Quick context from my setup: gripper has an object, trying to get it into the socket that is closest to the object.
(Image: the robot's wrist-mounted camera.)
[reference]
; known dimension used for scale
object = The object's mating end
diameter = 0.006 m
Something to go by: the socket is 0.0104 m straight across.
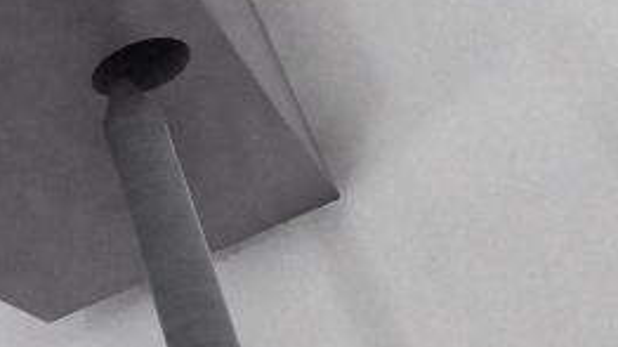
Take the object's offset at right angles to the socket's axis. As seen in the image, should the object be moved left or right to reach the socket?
Right

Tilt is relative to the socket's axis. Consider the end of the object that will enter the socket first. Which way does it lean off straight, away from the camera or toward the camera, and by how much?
Away from the camera, 7°

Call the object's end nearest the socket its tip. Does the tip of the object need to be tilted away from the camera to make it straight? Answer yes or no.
no

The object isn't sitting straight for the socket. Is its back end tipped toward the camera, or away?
Toward

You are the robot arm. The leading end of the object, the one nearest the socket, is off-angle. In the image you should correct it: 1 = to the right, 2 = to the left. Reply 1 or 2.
2

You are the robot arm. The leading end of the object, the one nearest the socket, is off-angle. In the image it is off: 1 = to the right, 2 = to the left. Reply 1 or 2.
1

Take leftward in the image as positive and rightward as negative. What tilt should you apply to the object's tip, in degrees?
2°
